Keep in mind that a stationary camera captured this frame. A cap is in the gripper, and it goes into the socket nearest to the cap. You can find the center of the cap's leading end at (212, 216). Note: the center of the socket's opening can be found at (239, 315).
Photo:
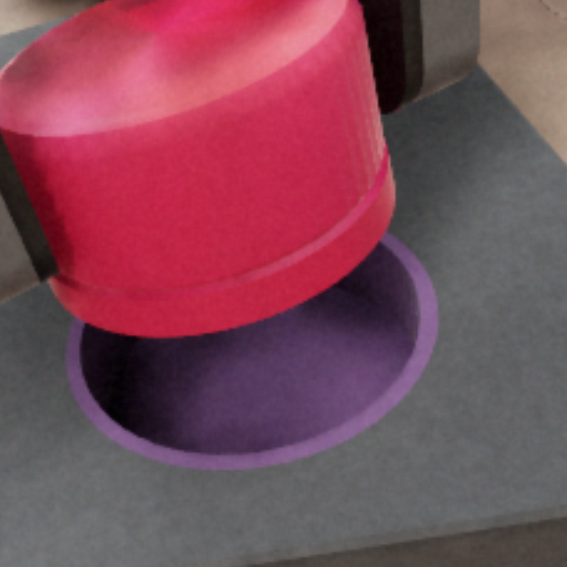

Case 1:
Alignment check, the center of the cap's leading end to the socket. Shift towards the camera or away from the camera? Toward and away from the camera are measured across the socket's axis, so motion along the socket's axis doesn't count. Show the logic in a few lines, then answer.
Leading end at (212, 216), socket at (239, 315)
Gap along the axis ≈ 13.7 mm
Pushed straight in, it lands at (241, 330)
Its miss has a component of 15.4 px towards the camera
Scale that way ≈ 7.06 px/mm
Offset = 15.4 / 7.06 = 2.2 mm
So: away

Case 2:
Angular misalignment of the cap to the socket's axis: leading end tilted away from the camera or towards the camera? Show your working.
Leading end at (212, 216)
10 mm back along its center line: (181, 114)
If it were straight, that would be at (186, 116)
The difference has a component of 3.1 px away from the camera
At about 5.94 px/mm, that's 3.1 / 5.94 = 0.5 mm
Its top leans asin(0.5 / 10) = 3° that way, so its leading end points towards the camera
So: towards

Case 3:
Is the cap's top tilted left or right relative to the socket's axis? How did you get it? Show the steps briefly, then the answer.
Leading end at (212, 216)
10 mm back along its center line: (181, 114)
If it were straight, that would be at (186, 116)
The difference has a component of 4.2 px left
At about 12.75 px/mm, that's 4.2 / 12.75 = 0.3 mm
Its top leans asin(0.3 / 10) = 2° that way, so its leading end points right
So: left

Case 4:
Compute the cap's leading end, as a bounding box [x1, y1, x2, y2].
[48, 126, 395, 338]

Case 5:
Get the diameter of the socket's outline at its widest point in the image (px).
344 px

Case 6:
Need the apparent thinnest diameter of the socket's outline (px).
236 px

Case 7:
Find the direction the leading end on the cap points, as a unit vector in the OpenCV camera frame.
[0.31, 0.79, 0.53]

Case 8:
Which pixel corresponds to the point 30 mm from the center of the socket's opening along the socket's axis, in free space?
(168, 31)

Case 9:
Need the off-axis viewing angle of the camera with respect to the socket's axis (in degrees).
48°
